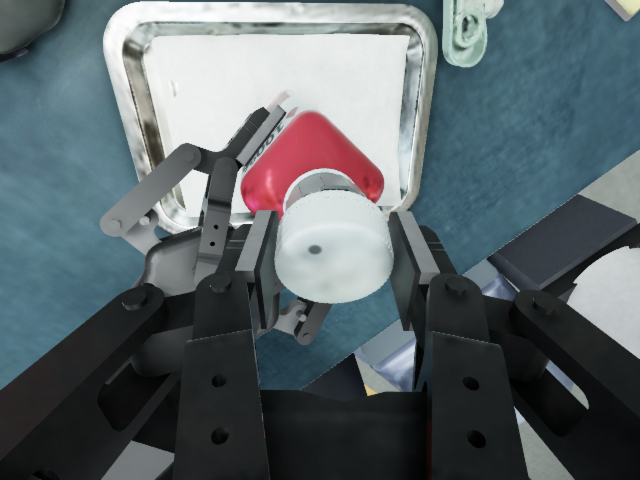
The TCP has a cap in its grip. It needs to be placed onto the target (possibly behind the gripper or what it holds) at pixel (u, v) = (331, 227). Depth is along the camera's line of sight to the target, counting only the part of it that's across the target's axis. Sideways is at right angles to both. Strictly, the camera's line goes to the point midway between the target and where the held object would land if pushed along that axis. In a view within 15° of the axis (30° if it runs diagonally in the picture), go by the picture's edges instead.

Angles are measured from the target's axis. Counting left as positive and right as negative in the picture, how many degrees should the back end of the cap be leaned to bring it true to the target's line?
-13°
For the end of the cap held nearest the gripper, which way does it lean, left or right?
left
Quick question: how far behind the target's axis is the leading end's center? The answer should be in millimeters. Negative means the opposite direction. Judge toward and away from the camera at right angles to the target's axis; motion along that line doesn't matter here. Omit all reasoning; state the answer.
-0.4
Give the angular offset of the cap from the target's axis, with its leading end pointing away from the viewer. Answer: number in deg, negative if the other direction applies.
-11
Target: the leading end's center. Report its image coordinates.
x=332, y=234
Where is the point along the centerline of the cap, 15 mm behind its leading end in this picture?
x=333, y=263
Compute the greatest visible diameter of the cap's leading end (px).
109 px
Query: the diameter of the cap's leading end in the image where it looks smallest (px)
82 px
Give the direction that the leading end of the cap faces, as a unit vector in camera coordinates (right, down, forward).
[0.00, -0.68, 0.73]
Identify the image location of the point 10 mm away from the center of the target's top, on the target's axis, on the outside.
x=336, y=239
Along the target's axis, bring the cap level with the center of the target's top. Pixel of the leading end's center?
x=329, y=227
